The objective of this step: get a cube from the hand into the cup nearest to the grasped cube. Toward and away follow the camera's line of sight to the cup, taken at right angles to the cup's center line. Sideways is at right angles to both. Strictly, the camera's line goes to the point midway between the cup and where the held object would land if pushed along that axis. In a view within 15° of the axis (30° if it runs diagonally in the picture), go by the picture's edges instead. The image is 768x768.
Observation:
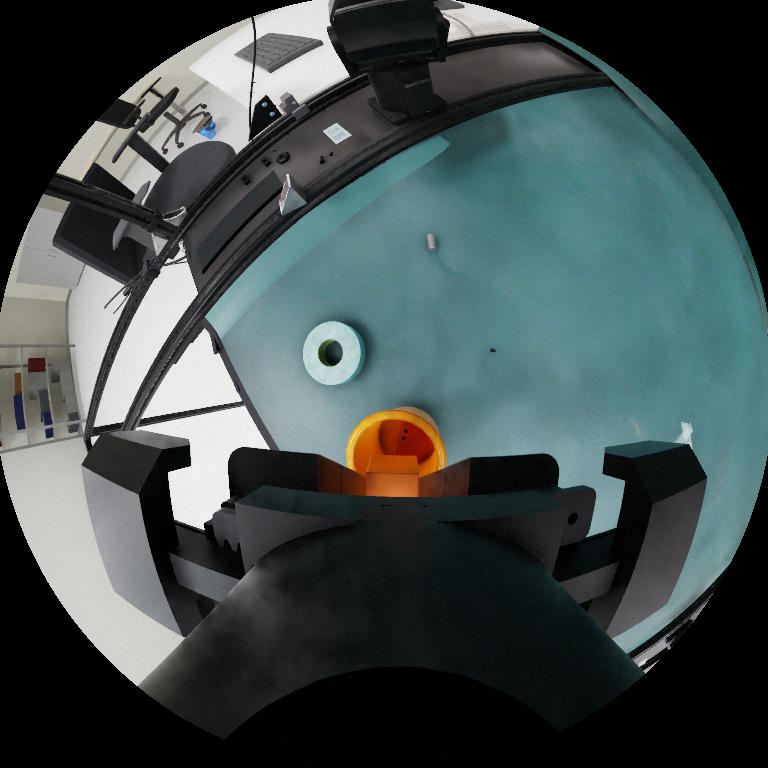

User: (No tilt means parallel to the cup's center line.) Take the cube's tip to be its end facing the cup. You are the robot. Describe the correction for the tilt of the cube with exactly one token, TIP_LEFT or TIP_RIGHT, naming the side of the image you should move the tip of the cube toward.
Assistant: TIP_RIGHT
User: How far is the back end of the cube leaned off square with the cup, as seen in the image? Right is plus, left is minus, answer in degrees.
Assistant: 9°
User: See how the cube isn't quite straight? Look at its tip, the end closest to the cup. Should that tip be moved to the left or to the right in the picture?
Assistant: Right
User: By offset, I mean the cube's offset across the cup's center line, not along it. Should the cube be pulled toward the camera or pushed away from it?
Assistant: pulled
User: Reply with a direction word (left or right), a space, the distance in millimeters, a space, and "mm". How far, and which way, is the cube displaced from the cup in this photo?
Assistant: right 3.4 mm
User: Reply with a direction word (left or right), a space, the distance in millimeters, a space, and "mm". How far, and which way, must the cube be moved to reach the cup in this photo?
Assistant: left 3.4 mm
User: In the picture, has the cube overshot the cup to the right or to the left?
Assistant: It has overshot to the right.
